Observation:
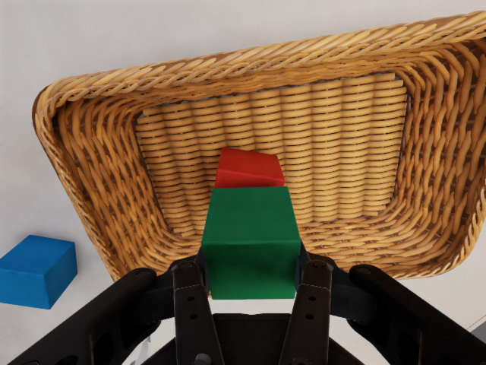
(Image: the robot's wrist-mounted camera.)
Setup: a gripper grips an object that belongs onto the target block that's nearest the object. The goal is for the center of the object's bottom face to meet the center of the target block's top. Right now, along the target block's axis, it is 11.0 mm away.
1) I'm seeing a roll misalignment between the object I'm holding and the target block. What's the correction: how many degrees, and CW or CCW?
12° CW

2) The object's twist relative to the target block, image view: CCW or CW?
CCW

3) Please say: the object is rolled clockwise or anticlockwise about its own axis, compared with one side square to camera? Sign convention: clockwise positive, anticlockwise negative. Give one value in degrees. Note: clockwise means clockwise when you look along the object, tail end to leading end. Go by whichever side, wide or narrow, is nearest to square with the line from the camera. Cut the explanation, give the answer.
-1

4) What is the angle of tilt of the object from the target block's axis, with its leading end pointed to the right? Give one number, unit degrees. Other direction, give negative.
1

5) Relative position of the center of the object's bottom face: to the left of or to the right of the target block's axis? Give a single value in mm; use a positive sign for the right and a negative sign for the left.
4

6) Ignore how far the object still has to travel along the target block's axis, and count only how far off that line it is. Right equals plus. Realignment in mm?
-4 mm

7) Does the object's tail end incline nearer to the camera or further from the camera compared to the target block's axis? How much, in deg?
6° further

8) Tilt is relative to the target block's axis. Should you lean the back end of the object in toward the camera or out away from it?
toward

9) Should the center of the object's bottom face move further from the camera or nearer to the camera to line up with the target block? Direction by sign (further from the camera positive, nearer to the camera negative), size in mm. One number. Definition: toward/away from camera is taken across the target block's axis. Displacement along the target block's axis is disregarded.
-2
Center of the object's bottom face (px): x=251, y=214
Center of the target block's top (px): x=245, y=203
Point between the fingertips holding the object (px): x=251, y=245
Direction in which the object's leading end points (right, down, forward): [0.02, -0.54, 0.84]
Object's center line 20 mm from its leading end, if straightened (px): x=251, y=232
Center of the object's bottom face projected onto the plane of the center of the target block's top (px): x=250, y=206
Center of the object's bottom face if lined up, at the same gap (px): x=245, y=212
